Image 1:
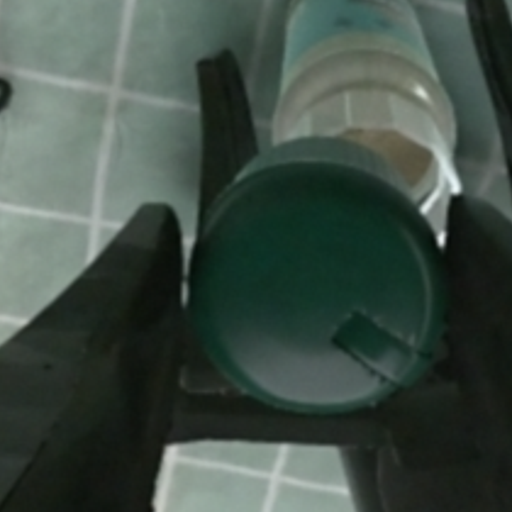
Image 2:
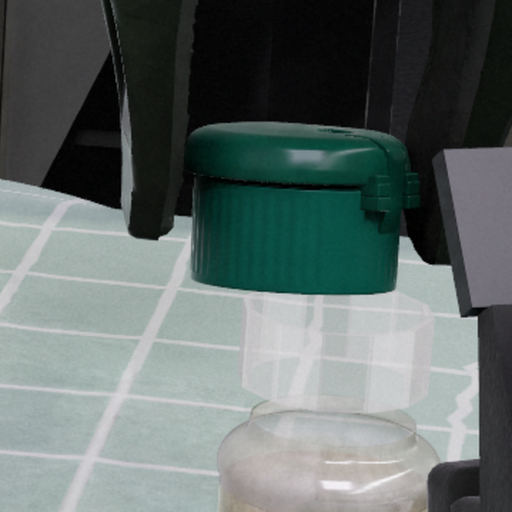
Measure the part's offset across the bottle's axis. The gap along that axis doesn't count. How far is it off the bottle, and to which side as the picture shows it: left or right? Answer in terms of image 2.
8 mm to the left
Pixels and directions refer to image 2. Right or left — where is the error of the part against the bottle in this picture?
Left
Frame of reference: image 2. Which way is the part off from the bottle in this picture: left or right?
left
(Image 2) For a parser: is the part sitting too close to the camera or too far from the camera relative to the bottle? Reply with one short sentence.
It is too close to the camera.
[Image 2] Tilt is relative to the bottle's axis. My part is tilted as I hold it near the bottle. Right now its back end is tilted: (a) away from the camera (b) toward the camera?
a
